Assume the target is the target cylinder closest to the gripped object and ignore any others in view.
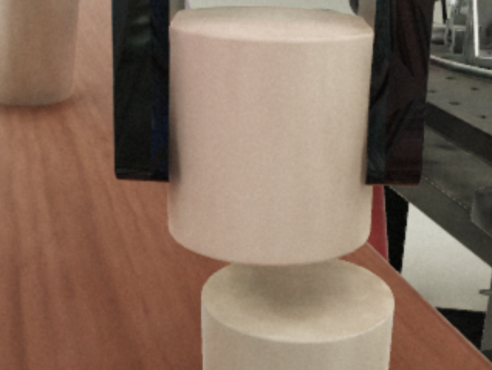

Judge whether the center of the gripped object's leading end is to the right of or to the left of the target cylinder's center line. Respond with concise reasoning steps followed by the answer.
Leading end at [269, 228], target cylinder at [297, 291]
Gap along the axis ≈ 10.0 mm
Pushed straight on, it lands at [267, 289]
Its miss has a component of 30.0 px to the left
Scale that way ≈ 6.69 px/mm
Offset = 30.0 / 6.69 = 4.5 mm
Final answer: Left
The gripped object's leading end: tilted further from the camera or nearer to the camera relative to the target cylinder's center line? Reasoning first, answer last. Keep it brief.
Leading end at [269, 228]
20 mm back along its center line: [273, 90]
If it were straight, that would be at [273, 91]
The difference has a component of 1.1 px further from the camera
At about 1.82 px/mm, that's 1.1 / 1.82 = 0.6 mm
Its back end leans asin(0.6 / 20) = 2° that way, so its leading end points nearer to the camera
Final answer: Nearer
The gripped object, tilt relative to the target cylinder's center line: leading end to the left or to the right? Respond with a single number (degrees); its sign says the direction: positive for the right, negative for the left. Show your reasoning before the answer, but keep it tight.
Leading end at [269, 228]
20 mm back along its center line: [273, 90]
If it were straight, that would be at [273, 91]
The difference has a component of 0.2 px to the right
At about 7.39 px/mm, that's 0.2 / 7.39 = 0.0 mm
Its back end leans asin(0.0 / 20) = 0° that way
Final answer: 0
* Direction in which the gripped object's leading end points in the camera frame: [-0.03, 0.92, 0.40]
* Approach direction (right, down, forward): [-0.03, 0.90, 0.43]
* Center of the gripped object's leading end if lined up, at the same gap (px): [300, 229]
